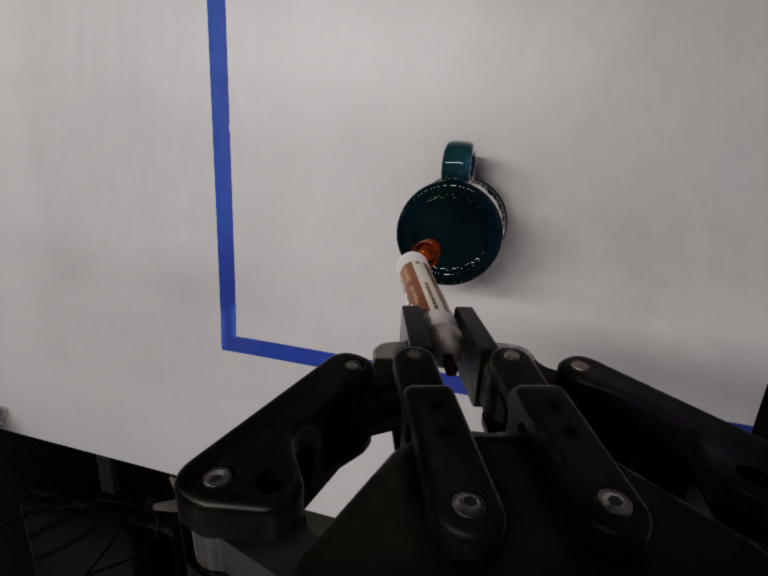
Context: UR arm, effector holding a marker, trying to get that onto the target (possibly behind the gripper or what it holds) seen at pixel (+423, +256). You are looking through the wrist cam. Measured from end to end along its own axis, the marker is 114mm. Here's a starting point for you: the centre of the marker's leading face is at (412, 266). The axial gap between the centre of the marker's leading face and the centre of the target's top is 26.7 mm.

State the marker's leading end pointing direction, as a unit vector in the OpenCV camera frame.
[-0.06, -0.36, 0.93]
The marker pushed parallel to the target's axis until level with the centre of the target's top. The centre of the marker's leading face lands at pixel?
(420, 257)
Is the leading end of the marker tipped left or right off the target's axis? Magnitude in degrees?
left, 18°
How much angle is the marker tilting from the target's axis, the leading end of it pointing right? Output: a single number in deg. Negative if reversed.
-18
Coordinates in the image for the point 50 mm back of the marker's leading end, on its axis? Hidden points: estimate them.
(424, 299)
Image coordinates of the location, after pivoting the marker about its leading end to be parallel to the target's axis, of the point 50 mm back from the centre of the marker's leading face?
(390, 288)
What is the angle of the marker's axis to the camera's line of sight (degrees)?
19°
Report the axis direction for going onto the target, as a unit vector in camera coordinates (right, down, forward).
[0.26, -0.26, 0.93]
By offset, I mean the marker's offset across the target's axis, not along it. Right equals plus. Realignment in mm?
2 mm
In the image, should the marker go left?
No
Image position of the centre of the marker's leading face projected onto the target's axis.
(415, 265)
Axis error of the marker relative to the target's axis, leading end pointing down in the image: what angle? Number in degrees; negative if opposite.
-6
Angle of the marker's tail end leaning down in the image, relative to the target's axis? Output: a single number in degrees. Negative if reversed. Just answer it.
6
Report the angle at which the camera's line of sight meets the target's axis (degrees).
15°
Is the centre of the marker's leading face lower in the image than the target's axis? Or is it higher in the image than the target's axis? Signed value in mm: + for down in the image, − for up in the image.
0
